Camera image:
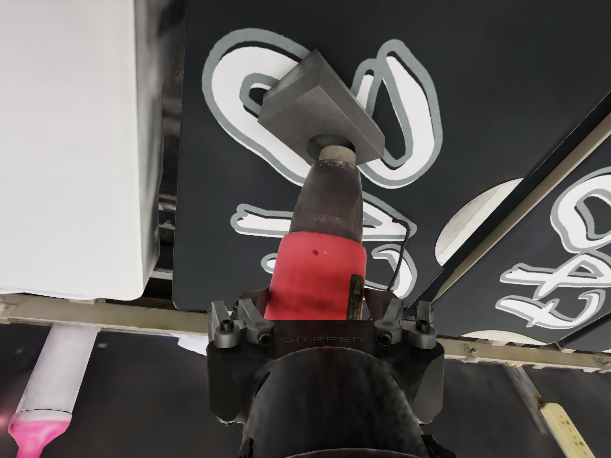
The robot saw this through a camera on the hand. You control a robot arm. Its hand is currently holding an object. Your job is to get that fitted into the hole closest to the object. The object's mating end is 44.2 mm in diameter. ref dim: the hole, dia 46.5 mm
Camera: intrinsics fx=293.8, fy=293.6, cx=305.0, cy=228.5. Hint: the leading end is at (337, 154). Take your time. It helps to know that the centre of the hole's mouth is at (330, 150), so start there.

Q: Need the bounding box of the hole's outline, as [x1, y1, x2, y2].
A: [305, 133, 355, 165]
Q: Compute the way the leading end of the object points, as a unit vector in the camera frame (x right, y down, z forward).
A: [0.17, -0.96, 0.24]
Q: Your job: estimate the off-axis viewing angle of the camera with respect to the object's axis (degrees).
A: 61
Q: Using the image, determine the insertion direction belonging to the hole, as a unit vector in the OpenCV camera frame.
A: [0.17, -0.92, 0.37]
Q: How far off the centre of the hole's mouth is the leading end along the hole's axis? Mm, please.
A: 10.1 mm
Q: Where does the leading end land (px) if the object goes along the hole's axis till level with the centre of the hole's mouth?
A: (339, 145)
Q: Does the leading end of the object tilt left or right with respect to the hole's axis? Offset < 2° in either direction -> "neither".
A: neither
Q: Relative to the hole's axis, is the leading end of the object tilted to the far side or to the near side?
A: Near side
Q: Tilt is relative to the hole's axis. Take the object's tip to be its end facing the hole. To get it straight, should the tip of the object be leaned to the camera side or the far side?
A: Lean it 7° to the far side.
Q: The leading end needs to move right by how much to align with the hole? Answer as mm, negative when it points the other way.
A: -7.4
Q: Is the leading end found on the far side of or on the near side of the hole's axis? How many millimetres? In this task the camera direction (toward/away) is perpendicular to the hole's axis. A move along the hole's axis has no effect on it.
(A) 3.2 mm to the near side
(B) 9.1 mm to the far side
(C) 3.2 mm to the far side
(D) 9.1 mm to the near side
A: D
